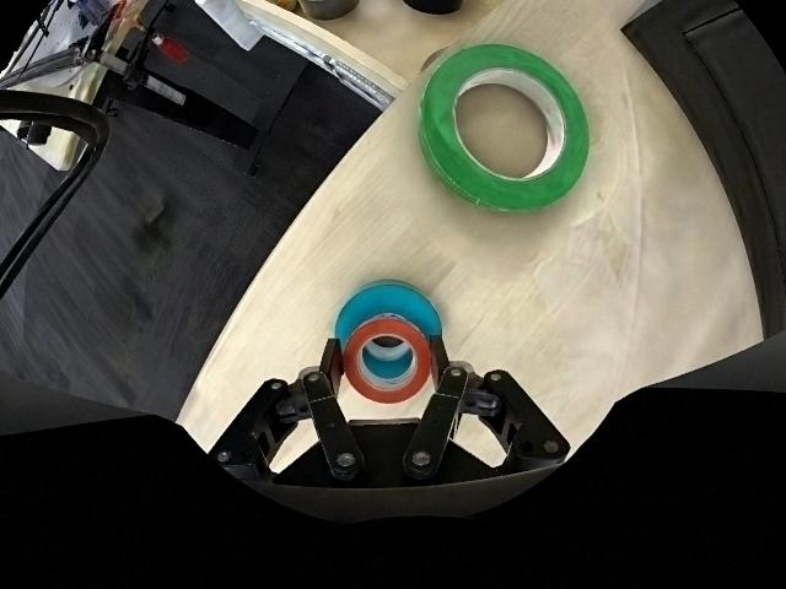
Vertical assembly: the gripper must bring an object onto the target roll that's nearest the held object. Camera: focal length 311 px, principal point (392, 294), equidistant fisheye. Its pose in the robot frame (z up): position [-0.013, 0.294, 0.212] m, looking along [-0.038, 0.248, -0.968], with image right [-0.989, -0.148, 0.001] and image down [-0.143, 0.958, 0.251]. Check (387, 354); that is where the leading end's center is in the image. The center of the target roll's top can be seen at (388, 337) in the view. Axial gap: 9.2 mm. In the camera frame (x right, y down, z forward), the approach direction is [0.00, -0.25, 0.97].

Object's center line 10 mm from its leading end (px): (387, 358)
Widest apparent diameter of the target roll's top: 108 px
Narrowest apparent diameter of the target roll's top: 99 px
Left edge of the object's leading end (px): (347, 352)
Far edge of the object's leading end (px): (386, 392)
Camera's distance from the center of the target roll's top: 20.7 cm
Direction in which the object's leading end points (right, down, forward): [0.00, -0.04, 1.00]
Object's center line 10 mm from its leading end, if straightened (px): (387, 361)
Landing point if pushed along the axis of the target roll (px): (387, 349)
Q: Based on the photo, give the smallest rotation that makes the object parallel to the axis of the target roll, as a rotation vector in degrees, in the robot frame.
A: [-12, -2, 0]
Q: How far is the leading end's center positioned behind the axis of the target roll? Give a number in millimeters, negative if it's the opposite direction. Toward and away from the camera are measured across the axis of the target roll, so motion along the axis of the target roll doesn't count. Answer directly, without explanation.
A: 8.2
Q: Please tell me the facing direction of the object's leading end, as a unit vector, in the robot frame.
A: [-0.04, 0.21, -0.98]
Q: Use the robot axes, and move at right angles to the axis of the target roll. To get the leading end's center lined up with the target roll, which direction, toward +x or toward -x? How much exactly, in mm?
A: 0.9 mm +x
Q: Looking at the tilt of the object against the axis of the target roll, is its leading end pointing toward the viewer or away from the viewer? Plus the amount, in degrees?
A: 12° away
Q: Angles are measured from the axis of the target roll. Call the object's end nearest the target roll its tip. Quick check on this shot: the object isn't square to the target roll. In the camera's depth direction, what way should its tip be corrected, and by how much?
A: Toward the camera, 12°
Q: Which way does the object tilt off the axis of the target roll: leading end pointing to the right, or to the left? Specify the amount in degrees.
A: 1° right
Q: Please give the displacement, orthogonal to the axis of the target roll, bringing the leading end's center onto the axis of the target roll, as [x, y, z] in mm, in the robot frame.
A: [0.9, -8.1, 0.0]
